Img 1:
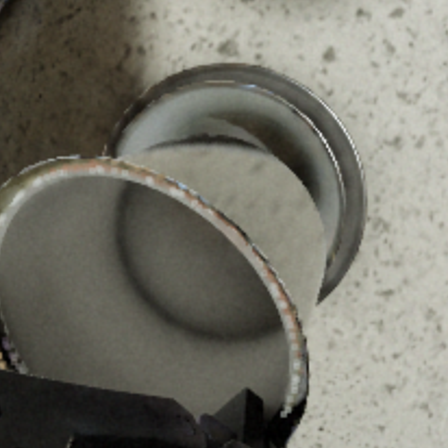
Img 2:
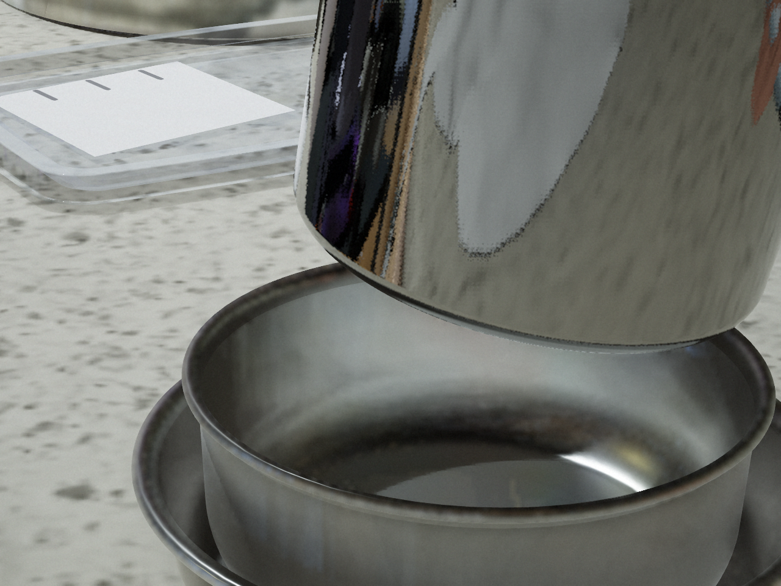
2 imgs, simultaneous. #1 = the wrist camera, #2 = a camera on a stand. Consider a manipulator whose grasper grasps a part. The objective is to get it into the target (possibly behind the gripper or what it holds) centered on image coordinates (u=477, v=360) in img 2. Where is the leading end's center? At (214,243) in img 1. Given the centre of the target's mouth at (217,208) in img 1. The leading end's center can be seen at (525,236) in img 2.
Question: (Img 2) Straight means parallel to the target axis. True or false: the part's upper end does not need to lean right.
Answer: true
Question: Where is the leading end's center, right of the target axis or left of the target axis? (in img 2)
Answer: Right
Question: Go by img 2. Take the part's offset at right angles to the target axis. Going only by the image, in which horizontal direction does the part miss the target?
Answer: Rightward
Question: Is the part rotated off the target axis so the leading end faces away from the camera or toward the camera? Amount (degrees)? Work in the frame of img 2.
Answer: Away, 4 degrees
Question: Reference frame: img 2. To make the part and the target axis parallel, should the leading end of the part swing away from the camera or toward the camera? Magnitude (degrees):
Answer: Toward, 4 degrees
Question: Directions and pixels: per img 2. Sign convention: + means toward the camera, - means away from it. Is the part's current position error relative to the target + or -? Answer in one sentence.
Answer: The error is -.
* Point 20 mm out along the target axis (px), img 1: (206,216)
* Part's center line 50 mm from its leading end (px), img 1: (160,299)
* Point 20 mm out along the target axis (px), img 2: (481,263)
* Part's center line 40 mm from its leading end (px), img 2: (575,36)
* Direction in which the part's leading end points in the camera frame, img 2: [-0.19, 0.87, 0.46]
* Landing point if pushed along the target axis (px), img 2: (519,346)
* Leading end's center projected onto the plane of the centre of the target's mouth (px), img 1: (226,231)
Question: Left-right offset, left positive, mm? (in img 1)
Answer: -4 mm
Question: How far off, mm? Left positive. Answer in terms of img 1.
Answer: -4 mm
